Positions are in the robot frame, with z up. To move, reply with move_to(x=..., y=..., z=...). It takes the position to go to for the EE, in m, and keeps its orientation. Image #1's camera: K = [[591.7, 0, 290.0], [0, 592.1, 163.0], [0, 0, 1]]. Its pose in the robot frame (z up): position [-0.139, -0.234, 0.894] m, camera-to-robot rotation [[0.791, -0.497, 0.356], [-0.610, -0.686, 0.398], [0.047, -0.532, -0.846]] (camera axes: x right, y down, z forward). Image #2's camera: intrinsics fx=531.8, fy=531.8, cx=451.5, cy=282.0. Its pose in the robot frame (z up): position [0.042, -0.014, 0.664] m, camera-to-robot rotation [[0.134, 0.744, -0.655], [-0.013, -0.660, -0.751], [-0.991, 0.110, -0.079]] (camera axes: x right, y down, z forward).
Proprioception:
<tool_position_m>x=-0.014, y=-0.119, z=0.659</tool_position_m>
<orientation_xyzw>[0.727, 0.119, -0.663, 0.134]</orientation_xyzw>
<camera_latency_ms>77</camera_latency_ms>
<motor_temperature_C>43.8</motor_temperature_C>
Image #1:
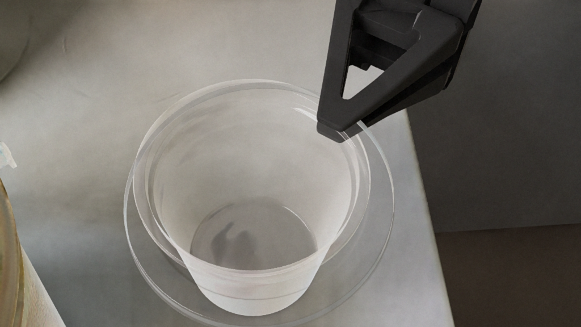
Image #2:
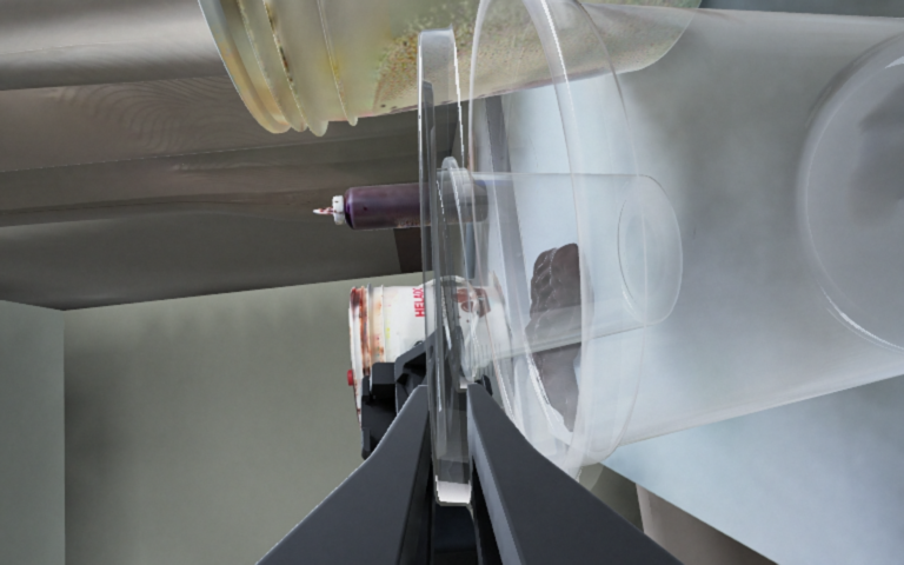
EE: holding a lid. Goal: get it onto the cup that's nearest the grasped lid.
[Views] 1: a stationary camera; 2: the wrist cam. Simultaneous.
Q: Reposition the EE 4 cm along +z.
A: move_to(x=-0.014, y=-0.119, z=0.699)
